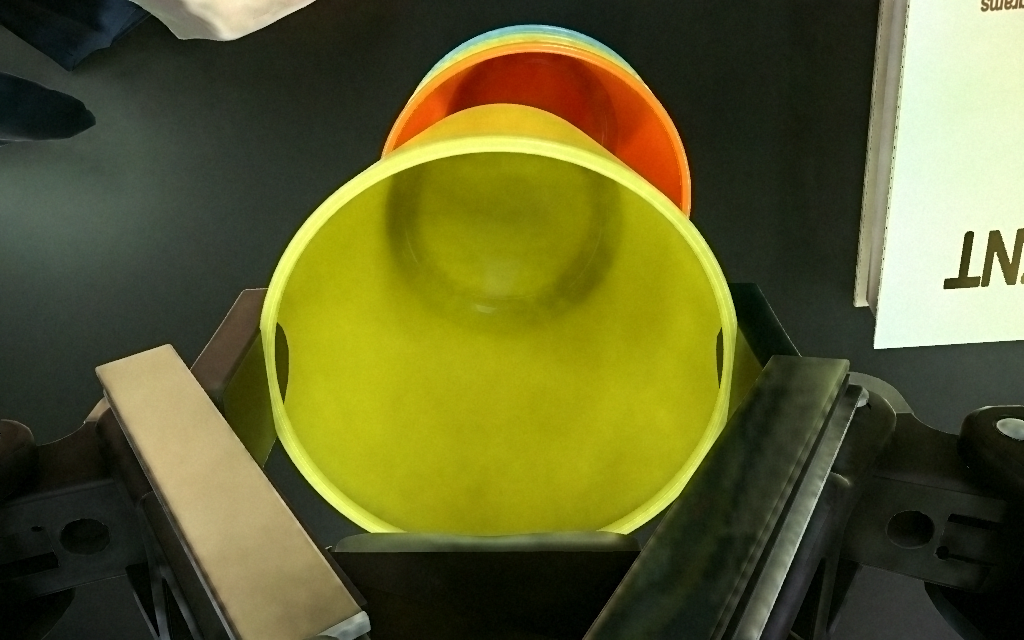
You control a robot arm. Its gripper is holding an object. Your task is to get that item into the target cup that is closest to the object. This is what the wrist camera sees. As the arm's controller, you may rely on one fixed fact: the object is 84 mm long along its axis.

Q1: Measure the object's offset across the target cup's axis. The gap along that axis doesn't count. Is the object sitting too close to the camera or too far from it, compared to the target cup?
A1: Too far
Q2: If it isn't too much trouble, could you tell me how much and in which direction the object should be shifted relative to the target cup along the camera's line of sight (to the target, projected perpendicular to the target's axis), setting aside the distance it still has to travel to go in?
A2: 2 mm toward the camera
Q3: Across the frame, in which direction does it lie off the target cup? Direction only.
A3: left
